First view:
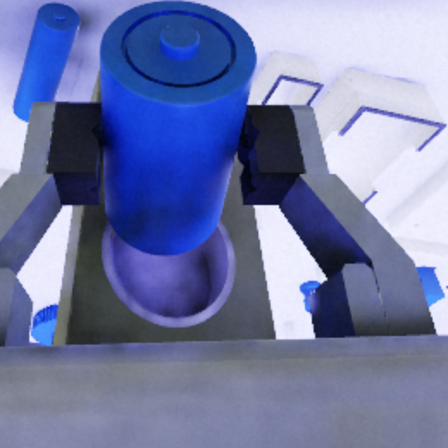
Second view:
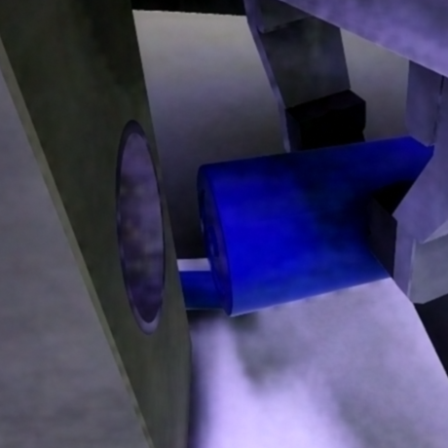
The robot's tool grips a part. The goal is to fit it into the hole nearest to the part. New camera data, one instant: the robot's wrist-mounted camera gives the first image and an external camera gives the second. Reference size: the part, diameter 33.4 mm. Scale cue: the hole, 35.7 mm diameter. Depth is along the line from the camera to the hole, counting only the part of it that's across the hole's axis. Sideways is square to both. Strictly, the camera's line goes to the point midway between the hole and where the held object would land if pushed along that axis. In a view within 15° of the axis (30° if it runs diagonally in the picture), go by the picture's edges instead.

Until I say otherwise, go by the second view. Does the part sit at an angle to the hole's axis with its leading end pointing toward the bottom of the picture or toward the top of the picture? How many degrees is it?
7 degrees down
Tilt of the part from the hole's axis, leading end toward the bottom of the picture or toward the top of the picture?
Down
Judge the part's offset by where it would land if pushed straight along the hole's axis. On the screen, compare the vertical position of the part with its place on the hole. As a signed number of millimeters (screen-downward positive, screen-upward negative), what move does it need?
-3.5 mm
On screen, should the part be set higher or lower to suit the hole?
higher
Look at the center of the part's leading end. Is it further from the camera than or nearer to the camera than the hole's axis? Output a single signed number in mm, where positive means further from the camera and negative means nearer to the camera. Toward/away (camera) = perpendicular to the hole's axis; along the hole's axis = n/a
9.2
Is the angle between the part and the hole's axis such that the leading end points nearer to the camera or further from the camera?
Nearer
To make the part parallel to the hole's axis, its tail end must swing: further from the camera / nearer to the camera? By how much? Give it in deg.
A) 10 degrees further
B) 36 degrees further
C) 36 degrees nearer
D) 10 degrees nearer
D
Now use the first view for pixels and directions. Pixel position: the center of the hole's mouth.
(170, 249)
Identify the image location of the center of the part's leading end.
(164, 199)
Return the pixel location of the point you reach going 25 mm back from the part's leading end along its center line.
(169, 144)
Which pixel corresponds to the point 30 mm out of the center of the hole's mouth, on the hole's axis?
(204, 192)
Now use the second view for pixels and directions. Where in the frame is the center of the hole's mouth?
(146, 229)
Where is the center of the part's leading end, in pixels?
(210, 242)
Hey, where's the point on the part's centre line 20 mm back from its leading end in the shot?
(295, 226)
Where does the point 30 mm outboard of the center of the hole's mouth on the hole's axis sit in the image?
(299, 221)
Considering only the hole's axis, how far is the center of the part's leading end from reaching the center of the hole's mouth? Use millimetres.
11.6 mm
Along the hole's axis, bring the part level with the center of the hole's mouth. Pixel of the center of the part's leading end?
(156, 246)
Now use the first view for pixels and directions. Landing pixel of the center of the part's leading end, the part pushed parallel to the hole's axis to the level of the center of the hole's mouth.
(153, 220)
